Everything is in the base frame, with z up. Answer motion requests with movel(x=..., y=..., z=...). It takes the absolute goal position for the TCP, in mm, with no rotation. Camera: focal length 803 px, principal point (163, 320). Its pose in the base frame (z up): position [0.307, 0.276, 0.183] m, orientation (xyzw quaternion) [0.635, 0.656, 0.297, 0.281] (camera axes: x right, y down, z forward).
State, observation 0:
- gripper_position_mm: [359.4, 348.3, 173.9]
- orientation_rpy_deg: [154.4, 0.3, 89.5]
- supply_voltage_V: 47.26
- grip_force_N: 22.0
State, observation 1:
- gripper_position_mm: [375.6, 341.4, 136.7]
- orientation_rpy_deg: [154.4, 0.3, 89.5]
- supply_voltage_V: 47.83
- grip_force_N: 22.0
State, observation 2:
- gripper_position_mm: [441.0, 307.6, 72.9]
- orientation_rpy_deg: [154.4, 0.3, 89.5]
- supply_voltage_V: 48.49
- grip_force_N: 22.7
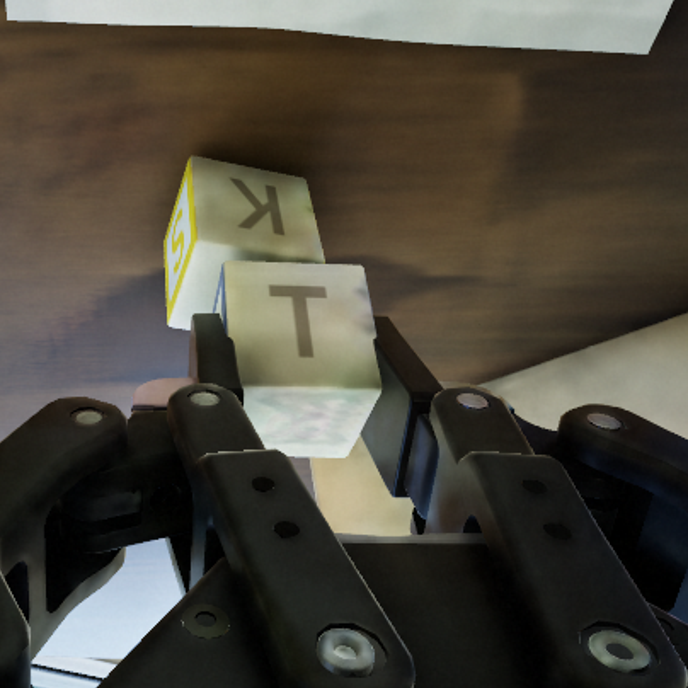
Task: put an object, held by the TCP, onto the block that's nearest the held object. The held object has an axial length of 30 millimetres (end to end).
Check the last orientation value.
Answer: [154.4, 0.3, 89.5]
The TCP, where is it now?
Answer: [441.0, 307.6, 72.9]
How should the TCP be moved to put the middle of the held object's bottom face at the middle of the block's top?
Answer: movel(x=441.1, y=299.5, z=71.1)
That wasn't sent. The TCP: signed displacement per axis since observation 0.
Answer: [81.6, -40.7, -101.0]
